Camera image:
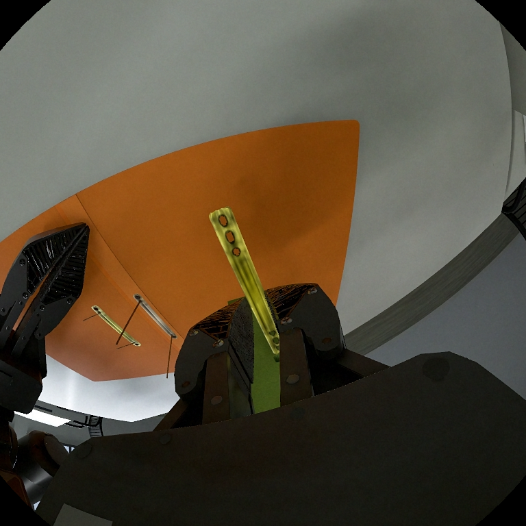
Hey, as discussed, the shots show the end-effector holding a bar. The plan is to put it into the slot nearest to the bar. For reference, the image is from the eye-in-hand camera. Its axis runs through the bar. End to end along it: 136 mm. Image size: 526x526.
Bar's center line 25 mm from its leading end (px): (273, 335)
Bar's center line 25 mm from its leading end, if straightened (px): (278, 341)
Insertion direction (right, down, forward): [0.16, 0.67, 0.73]
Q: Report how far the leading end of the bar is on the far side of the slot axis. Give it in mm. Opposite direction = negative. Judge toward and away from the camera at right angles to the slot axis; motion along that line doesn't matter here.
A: +2.4
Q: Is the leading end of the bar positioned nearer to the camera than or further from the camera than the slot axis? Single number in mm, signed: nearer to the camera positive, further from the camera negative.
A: -2.4
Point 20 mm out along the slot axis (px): (281, 349)
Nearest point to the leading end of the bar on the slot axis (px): (282, 354)
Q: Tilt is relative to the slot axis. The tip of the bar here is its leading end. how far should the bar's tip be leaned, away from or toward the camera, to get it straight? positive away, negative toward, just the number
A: +15.4°
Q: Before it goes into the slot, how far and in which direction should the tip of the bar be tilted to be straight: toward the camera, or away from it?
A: 15.4° away from the camera
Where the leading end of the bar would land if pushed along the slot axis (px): (282, 354)
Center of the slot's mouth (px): (283, 356)
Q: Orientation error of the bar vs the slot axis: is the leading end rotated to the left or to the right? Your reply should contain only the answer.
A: Right
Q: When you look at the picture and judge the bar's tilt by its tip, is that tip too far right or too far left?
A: The tip is too far right.
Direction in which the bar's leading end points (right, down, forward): [0.30, 0.80, 0.52]
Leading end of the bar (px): (281, 352)
